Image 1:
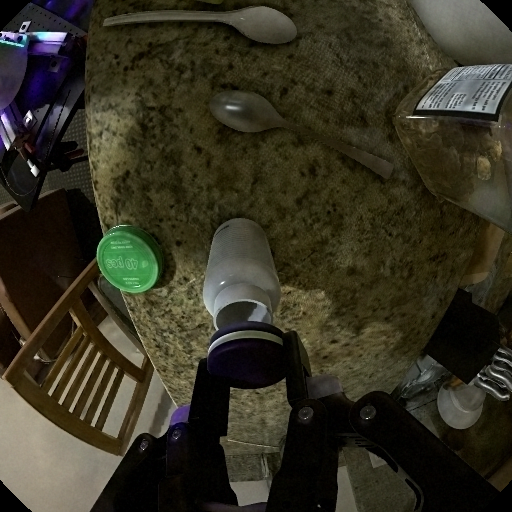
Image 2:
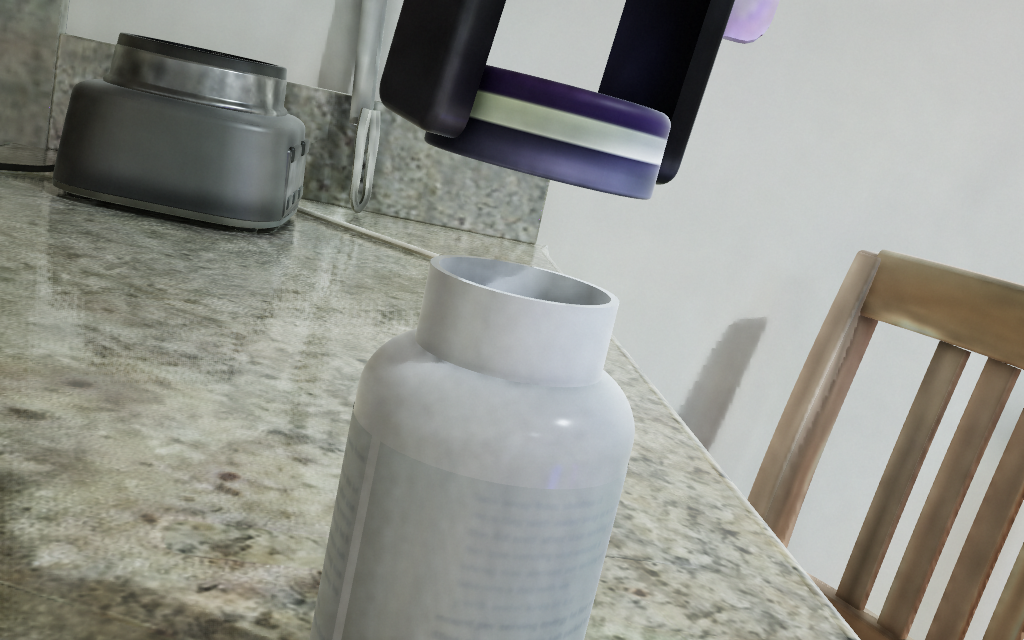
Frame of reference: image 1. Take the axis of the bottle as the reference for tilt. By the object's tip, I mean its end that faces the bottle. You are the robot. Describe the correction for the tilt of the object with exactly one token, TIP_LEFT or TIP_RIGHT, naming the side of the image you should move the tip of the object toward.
TIP_LEFT

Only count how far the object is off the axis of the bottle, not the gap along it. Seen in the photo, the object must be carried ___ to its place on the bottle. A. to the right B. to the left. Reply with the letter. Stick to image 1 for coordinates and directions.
B
